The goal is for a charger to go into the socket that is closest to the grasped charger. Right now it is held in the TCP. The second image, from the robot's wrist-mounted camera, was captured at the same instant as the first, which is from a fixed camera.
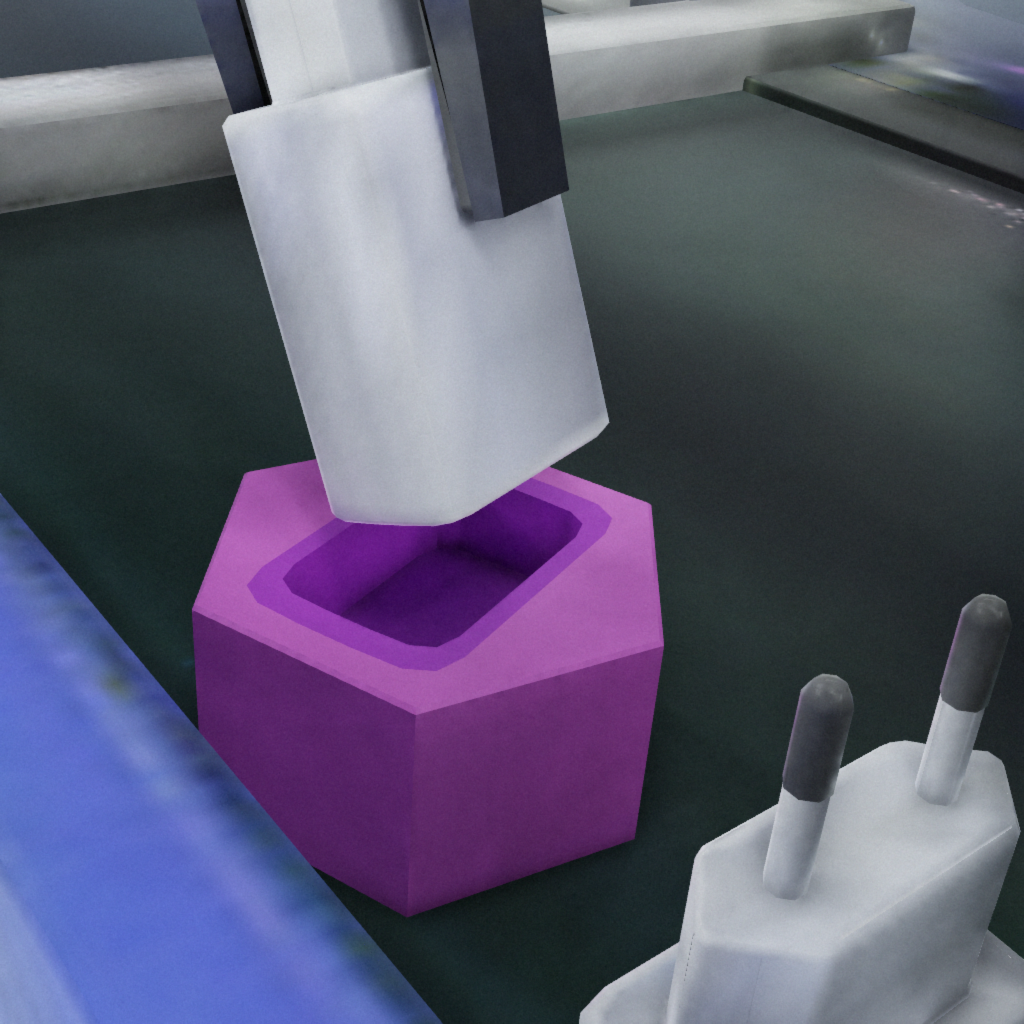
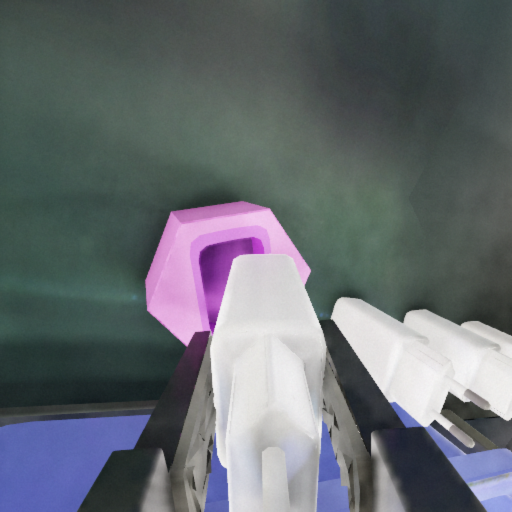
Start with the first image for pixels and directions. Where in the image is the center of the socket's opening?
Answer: (439, 550)
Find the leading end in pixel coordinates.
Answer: (475, 473)
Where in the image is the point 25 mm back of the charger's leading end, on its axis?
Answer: (433, 300)
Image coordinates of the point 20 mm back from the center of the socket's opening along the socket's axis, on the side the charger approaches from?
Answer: (444, 431)
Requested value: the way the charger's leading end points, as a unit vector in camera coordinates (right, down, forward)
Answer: [0.22, 0.92, 0.31]
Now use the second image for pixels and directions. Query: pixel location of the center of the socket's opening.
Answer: (236, 289)
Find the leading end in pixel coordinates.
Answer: (263, 301)
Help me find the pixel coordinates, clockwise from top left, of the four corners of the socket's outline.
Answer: (196, 246), (262, 234), (271, 324), (212, 341)
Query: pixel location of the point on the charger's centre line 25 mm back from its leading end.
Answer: (265, 335)
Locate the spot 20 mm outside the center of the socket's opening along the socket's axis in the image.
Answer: (252, 307)
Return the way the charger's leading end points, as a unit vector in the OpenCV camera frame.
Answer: [0.00, -0.28, 0.96]
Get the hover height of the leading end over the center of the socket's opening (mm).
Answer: 15.7 mm
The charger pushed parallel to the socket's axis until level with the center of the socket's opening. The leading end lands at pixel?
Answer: (250, 287)
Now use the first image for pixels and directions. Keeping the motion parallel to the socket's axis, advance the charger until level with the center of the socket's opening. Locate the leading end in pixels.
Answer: (470, 566)
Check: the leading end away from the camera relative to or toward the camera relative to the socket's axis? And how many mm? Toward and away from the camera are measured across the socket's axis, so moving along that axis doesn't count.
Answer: toward, 3.9 mm
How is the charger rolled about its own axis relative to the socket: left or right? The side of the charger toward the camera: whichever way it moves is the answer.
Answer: left
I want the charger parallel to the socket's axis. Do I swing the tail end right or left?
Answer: right
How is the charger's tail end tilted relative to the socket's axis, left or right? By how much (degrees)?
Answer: left, 16.7°
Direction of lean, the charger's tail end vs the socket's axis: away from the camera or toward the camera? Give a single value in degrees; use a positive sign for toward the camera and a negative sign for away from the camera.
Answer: -13.1
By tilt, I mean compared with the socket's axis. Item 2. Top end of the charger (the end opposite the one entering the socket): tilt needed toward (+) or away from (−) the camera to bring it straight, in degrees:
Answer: 13.1°
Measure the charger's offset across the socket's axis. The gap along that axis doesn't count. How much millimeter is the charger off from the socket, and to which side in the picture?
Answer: 4.7 mm to the right
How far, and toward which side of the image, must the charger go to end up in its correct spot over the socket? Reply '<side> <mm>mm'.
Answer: left 4.7mm
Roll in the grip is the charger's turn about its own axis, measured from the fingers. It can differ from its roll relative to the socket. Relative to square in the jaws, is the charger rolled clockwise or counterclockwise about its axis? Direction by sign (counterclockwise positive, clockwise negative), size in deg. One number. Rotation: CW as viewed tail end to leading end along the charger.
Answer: -5.2
